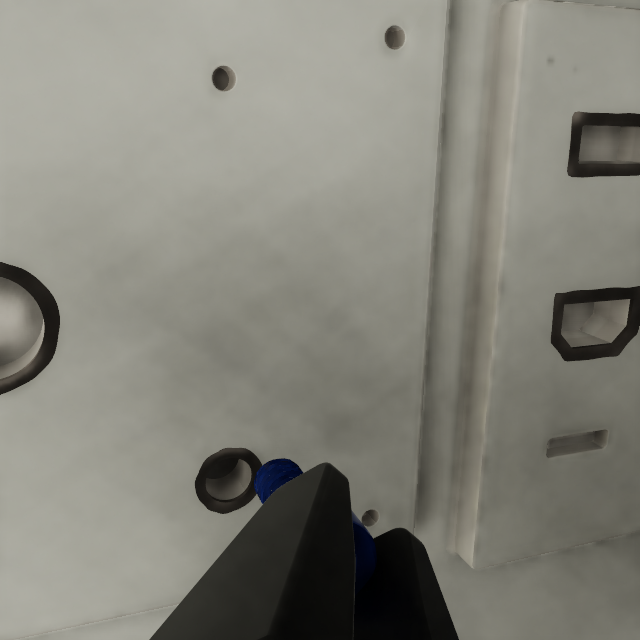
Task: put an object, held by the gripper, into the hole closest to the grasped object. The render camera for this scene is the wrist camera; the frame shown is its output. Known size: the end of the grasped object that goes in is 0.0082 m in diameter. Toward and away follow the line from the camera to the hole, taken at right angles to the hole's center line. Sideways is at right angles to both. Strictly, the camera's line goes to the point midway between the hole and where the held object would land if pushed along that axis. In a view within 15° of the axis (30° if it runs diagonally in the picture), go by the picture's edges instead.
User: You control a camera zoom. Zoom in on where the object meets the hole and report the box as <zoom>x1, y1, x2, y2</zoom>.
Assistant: <zoom>180, 340, 360, 520</zoom>
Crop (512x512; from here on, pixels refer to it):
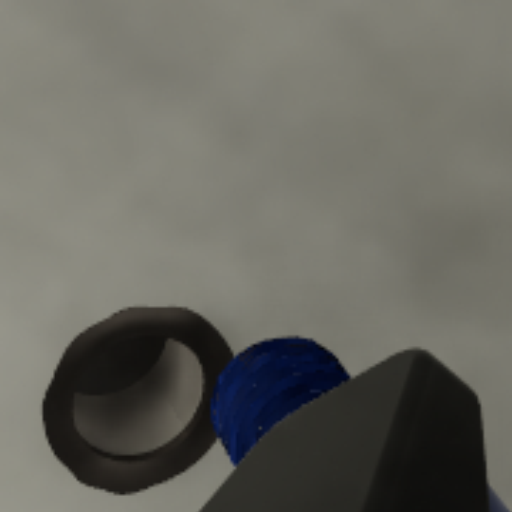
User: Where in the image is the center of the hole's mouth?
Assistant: (140, 399)
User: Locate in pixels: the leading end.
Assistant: (278, 398)
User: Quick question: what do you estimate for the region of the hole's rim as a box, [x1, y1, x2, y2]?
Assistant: [72, 335, 207, 461]
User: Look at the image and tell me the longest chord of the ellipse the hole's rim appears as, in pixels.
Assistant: 142 px
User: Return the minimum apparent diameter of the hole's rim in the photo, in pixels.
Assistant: 119 px
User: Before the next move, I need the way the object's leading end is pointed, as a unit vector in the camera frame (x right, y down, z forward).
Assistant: [-0.31, -0.19, 0.93]
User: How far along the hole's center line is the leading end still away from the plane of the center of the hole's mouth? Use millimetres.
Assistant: 12.5 mm
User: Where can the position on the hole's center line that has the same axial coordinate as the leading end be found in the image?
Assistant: (195, 496)
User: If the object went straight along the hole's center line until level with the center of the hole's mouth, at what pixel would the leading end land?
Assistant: (216, 309)
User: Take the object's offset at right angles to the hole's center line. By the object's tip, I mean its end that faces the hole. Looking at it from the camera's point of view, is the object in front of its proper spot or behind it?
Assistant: front
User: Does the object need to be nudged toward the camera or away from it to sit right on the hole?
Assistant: Away from it
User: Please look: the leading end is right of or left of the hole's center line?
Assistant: right
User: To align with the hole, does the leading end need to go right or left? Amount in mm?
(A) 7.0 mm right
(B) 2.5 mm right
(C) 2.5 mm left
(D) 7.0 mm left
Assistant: D
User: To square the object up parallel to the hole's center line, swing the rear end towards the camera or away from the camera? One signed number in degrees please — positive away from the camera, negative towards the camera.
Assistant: +5.5
